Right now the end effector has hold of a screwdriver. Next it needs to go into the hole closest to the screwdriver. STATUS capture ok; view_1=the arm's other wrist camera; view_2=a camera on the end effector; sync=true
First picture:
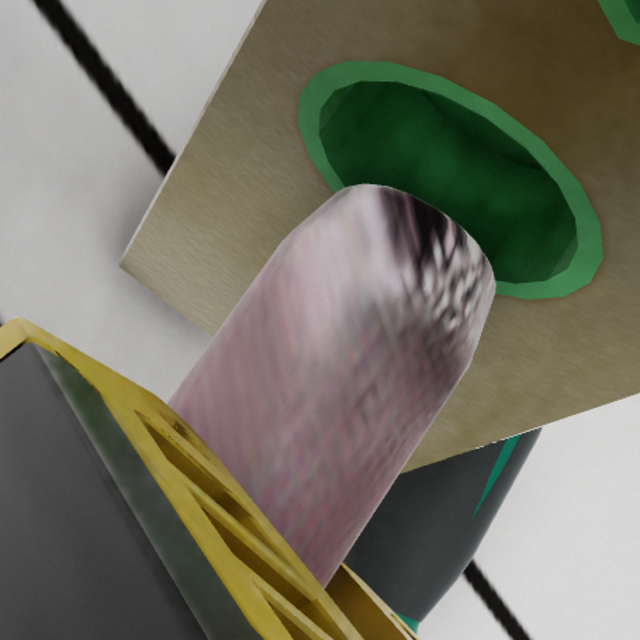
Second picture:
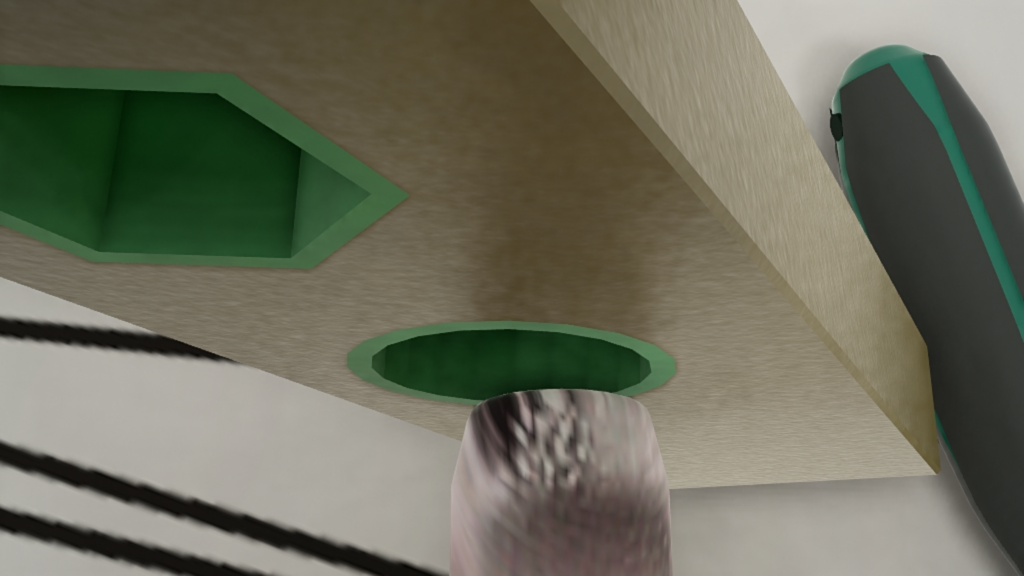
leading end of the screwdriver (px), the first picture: (423, 231)
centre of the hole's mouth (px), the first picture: (442, 187)
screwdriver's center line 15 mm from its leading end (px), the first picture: (331, 367)
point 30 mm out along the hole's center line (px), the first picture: (242, 478)
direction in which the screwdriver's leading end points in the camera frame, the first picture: [0.56, -0.79, 0.25]
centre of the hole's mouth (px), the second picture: (511, 370)
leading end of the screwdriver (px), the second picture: (558, 395)
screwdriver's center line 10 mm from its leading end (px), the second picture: (560, 507)
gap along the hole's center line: 1.0 mm
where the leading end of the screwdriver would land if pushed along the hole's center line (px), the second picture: (558, 384)
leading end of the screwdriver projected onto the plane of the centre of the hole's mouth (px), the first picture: (429, 222)

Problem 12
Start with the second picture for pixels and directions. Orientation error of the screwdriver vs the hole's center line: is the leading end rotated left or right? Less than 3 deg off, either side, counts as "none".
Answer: none

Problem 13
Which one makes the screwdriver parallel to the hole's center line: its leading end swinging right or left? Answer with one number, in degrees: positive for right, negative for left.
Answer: 1

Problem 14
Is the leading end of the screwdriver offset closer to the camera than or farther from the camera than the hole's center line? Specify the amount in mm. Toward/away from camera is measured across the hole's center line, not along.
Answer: 4.8 mm farther

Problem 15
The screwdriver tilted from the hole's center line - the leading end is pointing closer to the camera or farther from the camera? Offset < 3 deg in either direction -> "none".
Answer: none
